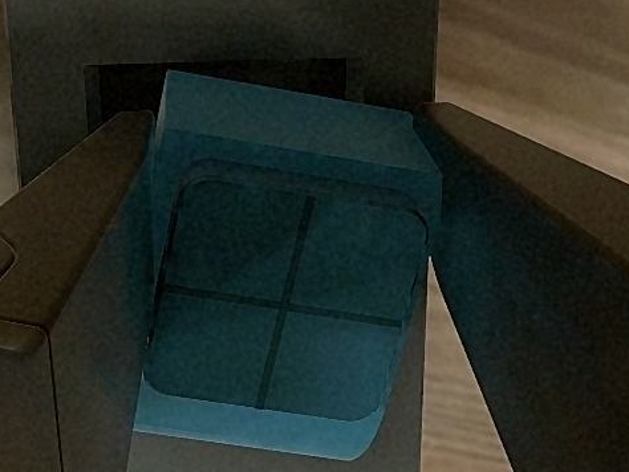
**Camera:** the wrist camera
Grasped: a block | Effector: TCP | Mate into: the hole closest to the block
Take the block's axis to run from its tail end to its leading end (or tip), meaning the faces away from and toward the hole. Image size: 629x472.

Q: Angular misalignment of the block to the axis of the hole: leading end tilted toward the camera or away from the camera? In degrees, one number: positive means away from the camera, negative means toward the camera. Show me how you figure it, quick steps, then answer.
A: If it were straight, the block would be seen about 30° from end-on
It's seen about 30° from end-on
Its tail end leans 30 - 30 = 0°
Answer: 0

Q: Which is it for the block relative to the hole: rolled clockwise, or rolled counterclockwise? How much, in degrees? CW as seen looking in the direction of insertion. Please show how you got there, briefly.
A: Across its leading end, its midline runs from (134, 237) to (366, 274)
Matched to the hole, that would run from (132, 260) to (369, 251)
So it's rolled about 13° clockwise
Answer: clockwise, 13°

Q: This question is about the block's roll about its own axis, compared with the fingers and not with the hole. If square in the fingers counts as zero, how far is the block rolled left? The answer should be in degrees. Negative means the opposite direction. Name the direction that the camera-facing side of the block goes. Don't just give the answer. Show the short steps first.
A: Across its leading end, its midline runs from (134, 237) to (366, 274)
Square in the fingers, that would run from (132, 260) to (369, 251)
So it's rolled about 12° right
Answer: -12

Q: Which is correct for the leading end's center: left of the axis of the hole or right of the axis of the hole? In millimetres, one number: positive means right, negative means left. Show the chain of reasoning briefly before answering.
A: Leading end at (251, 255), hole at (228, 244)
Gap along the axis ≈ 1.0 mm
Pushed straight in, it lands at (251, 252)
Its miss has a component of 22.6 px right
Scale that way ≈ 7.47 px/mm
Offset = 22.6 / 7.47 = 3.0 mm
Answer: 3.0

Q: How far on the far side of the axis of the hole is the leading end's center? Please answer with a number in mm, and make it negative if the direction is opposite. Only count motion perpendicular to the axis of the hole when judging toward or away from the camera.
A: 1.4

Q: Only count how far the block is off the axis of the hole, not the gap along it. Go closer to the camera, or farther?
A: Closer.

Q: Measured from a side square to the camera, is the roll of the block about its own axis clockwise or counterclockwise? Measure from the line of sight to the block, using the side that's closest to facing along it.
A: clockwise

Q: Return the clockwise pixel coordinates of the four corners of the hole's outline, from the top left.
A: (83, 65), (363, 57), (357, 405), (105, 413)

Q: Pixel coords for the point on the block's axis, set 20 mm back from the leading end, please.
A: (264, 348)

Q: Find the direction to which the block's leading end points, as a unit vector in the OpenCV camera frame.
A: [-0.04, -0.26, 0.96]

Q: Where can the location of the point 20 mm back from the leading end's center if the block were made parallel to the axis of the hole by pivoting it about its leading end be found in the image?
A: (261, 347)

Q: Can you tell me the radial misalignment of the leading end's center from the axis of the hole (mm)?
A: 3.3 mm
